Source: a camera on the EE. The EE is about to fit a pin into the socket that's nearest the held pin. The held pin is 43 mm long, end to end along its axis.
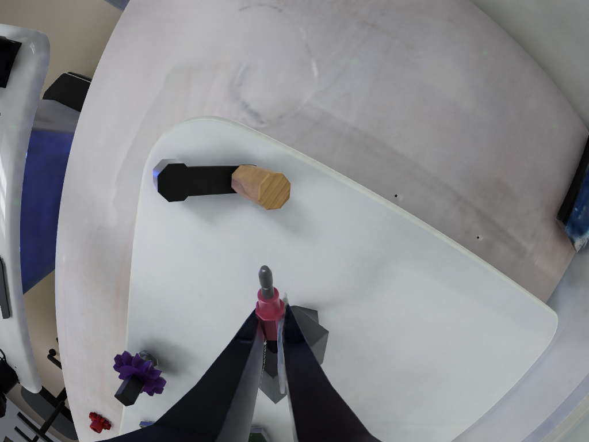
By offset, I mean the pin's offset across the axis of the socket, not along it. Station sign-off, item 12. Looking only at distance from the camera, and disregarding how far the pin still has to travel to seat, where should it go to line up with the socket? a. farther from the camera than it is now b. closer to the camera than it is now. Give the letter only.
a

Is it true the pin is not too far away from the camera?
Yes

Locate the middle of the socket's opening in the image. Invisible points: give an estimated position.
(279, 341)

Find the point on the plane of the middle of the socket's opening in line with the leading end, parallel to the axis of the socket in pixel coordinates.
(274, 346)

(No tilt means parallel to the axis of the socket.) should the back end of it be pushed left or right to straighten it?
right

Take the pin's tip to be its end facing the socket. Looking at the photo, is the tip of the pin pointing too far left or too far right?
It's pointing too far right.

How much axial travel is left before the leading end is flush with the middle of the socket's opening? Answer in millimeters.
14.0 mm

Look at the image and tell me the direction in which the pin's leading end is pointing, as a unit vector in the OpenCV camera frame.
[0.00, 0.72, 0.70]

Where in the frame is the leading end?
(273, 329)

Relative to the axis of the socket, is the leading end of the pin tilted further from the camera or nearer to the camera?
Further

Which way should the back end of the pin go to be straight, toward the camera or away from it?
Away from the camera, by 11°.

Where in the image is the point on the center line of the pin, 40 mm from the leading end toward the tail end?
(265, 274)
